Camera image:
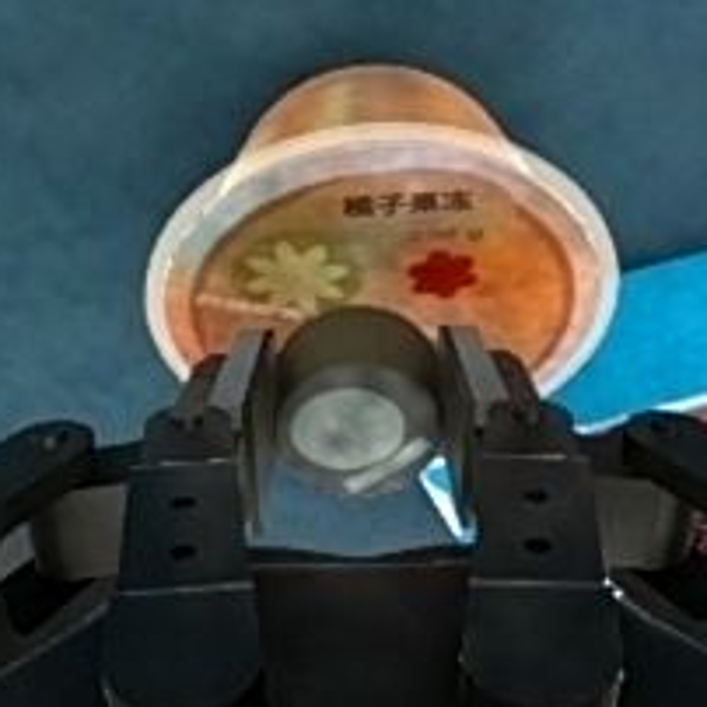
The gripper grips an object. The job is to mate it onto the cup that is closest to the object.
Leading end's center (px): (357, 375)
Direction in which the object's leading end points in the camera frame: [-0.03, -0.48, 0.88]
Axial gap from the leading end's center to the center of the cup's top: 11.6 mm
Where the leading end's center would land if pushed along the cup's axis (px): (355, 327)
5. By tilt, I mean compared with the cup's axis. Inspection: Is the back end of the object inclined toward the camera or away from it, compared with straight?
The back end is inclined 18° toward the camera.
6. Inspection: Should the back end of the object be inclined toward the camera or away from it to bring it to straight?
The back end should be inclined 18° away from the camera.
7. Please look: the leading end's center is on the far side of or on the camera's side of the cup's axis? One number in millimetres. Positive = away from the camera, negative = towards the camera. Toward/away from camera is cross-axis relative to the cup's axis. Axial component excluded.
-0.4
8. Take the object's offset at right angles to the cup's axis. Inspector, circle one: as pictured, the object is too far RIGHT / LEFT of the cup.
Left
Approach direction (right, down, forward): [-0.04, -0.72, 0.69]
